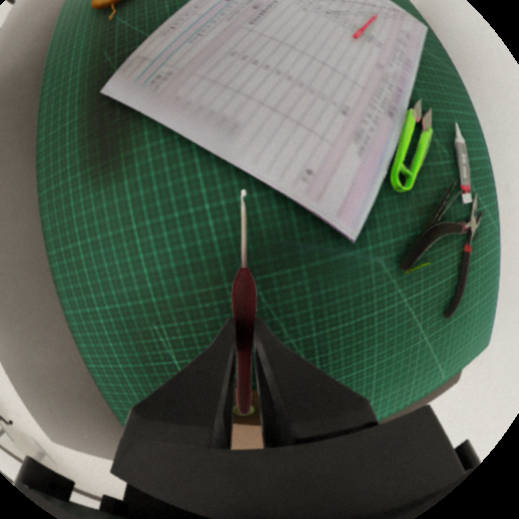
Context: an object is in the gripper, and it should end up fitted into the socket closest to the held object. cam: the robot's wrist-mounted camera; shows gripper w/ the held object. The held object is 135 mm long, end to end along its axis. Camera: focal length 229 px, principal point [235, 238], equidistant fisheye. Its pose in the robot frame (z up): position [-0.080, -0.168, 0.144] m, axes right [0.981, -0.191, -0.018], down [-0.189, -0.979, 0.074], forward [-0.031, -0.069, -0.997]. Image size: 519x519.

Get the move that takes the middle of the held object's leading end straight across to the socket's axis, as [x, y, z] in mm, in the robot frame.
[0.1, 0.0, -5.4]

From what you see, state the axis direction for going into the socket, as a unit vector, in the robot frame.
[-0.19, -0.98, 0.00]

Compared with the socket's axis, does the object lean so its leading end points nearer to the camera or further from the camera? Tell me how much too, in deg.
further, 4°

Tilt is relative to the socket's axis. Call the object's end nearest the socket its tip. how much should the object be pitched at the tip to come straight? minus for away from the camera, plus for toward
+4°

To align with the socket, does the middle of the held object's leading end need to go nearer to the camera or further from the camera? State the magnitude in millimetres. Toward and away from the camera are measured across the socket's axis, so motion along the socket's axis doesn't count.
further, 5 mm

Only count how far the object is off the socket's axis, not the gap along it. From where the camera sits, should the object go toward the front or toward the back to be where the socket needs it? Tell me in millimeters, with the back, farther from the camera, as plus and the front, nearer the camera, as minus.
+5 mm

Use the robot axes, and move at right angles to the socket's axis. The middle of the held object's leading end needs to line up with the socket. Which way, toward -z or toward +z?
-z

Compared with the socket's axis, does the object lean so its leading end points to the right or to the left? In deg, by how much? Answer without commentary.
0°

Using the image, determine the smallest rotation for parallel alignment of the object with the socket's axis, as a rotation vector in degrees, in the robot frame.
[-4, 1, -1]
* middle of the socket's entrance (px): [243, 409]
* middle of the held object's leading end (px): [244, 412]
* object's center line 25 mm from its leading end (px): [244, 387]
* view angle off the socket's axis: 43°
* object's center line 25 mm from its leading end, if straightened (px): [244, 385]
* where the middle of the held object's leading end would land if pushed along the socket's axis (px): [243, 414]
